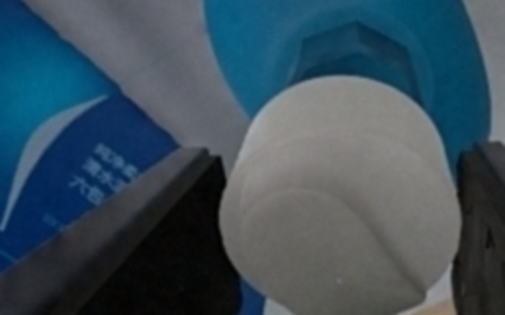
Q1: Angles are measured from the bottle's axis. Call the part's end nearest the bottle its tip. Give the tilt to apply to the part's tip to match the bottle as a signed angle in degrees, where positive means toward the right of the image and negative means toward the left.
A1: -2°
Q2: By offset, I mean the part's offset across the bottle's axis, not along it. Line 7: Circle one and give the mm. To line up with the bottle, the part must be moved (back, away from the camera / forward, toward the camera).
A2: Forward, toward the camera, 1.9 mm
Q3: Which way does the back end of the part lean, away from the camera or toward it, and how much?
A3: Away from the camera, 2 degrees.
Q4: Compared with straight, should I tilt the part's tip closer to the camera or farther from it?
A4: Farther from the camera.
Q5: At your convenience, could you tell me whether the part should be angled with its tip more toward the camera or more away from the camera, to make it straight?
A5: Away
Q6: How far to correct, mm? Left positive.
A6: -1.7 mm
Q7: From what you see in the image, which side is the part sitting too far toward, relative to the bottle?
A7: The left
